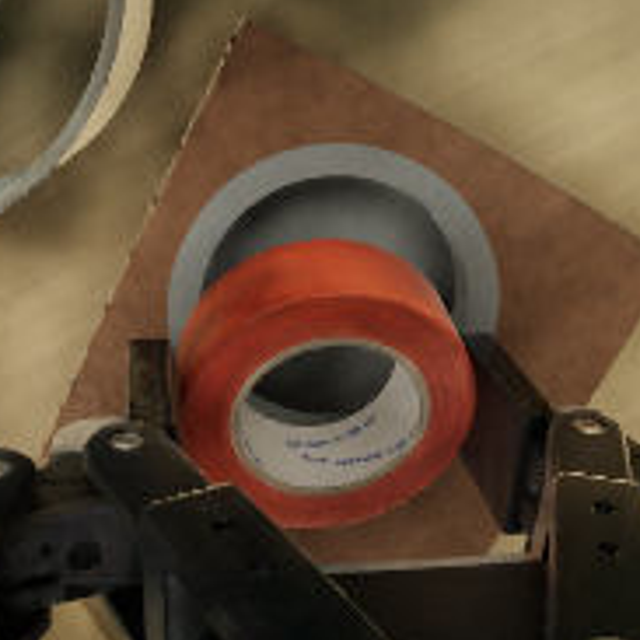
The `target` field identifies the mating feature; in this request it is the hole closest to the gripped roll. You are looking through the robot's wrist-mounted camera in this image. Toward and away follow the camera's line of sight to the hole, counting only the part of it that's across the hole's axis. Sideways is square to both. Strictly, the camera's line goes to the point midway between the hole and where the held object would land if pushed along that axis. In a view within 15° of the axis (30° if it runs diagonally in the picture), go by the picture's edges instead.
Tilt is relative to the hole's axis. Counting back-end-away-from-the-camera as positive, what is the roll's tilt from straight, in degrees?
14 degrees
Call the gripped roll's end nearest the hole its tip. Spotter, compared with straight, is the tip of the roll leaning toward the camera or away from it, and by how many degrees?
Toward the camera, 14°
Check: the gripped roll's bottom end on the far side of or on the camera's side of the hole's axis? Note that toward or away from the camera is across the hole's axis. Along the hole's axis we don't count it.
far side
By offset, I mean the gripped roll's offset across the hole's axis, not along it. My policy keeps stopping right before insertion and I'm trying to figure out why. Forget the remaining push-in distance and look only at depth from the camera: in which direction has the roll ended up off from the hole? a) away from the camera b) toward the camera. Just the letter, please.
a
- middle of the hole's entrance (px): x=336, y=312
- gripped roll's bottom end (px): x=315, y=360
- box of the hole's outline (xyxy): [199, 175, 469, 436]
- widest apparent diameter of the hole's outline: 273 px
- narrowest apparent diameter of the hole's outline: 257 px
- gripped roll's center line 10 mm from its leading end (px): x=323, y=392
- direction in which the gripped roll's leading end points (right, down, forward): [-0.02, -0.61, 0.79]
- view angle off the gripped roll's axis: 37 deg
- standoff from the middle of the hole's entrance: 8.0 mm
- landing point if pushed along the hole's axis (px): x=311, y=345
